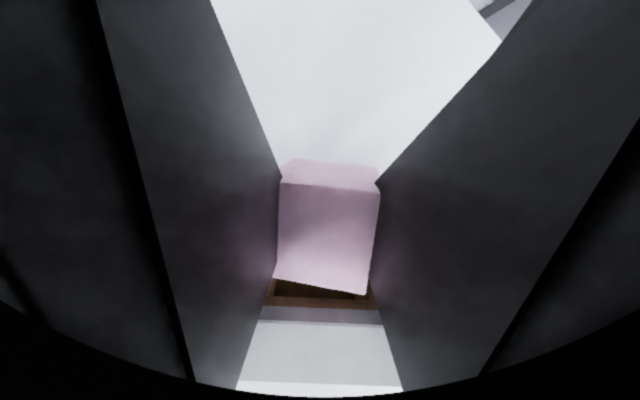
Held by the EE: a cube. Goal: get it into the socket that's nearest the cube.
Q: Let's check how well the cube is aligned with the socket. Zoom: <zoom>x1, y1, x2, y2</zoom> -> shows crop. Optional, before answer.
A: <zoom>190, 130, 440, 380</zoom>
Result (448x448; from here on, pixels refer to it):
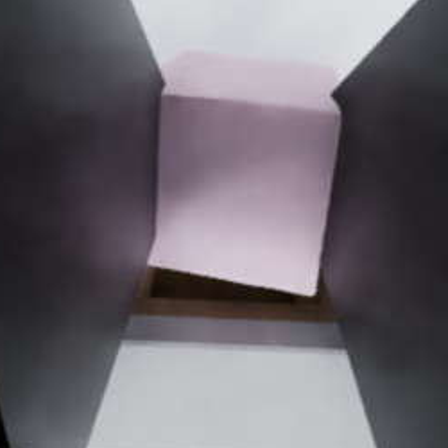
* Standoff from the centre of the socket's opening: 3.5 mm
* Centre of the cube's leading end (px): (235, 229)
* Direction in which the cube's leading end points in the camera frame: [-0.07, 0.93, 0.36]
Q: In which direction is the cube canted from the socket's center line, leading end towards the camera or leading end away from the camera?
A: Towards
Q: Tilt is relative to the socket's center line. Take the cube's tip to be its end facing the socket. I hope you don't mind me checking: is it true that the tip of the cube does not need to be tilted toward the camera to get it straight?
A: Yes
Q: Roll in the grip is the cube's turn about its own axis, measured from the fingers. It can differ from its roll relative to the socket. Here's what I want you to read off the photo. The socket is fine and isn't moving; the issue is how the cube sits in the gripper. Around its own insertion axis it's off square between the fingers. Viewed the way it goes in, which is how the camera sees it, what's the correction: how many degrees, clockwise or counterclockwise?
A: 11 degrees counterclockwise
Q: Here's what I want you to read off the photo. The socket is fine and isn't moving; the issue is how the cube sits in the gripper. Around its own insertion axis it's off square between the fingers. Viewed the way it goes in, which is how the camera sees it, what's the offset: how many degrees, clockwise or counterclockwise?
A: 11 degrees clockwise
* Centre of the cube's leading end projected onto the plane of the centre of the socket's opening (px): (234, 242)
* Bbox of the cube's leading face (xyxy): [126, 180, 318, 299]
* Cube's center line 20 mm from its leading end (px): (242, 144)
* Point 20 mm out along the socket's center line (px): (232, 159)
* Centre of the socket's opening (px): (227, 240)
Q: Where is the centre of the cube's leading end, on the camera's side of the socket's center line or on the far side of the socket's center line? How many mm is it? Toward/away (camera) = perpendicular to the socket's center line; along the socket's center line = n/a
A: 0.5 mm to the camera's side
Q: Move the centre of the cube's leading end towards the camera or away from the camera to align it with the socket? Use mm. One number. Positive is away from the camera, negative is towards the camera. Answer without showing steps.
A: 0.5
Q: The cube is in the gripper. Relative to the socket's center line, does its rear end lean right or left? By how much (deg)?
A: 1° right
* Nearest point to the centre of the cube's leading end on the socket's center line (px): (228, 227)
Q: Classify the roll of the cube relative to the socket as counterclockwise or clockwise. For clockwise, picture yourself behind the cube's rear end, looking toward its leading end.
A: Clockwise
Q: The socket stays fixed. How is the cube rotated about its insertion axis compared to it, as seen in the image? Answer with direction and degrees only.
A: clockwise 11 degrees
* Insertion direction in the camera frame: [-0.06, 0.92, 0.39]
